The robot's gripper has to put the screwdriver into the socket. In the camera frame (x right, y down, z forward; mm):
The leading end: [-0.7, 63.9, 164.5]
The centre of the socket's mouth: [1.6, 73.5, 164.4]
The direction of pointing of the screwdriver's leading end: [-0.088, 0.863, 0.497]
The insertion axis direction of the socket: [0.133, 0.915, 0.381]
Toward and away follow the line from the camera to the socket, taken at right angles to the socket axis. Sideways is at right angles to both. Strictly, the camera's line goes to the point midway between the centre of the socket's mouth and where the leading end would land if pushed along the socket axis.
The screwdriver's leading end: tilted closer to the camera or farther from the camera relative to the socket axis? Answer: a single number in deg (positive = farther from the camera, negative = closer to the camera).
9.0
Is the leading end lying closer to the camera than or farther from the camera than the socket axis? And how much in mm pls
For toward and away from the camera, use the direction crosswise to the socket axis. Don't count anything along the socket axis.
farther, 4 mm
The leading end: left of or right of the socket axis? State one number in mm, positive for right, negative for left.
-1
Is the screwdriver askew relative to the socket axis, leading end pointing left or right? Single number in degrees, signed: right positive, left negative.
-11.5
